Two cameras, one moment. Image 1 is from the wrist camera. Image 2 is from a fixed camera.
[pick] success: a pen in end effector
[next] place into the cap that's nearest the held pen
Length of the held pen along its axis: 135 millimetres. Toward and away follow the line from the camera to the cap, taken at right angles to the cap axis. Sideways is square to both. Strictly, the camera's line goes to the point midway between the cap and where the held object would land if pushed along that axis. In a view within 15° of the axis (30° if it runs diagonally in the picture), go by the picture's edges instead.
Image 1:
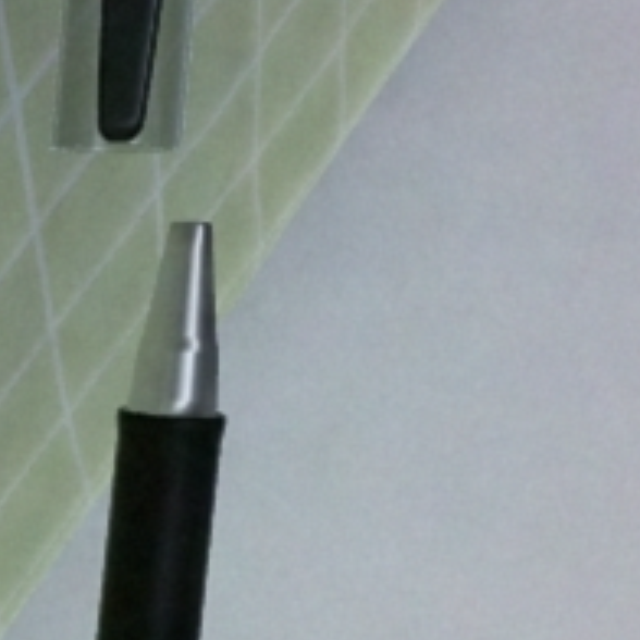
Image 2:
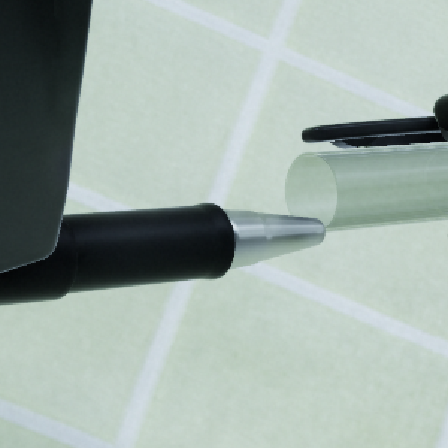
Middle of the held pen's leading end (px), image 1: [191, 221]
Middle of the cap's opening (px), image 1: [114, 149]
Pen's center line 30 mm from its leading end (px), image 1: [153, 583]
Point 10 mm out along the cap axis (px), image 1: [103, 279]
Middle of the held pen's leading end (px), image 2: [317, 231]
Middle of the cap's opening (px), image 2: [311, 193]
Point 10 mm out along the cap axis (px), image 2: [246, 198]
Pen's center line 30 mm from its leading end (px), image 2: [104, 250]
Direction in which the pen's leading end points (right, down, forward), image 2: [0.72, -0.11, 0.69]
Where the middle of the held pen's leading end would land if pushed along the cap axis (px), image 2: [351, 228]
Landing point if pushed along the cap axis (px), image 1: [198, 153]
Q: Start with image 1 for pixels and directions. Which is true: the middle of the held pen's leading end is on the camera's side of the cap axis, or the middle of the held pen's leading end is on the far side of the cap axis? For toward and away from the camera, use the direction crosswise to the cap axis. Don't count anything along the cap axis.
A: Far side
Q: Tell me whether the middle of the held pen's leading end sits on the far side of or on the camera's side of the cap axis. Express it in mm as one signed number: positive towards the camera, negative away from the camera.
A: -5.0
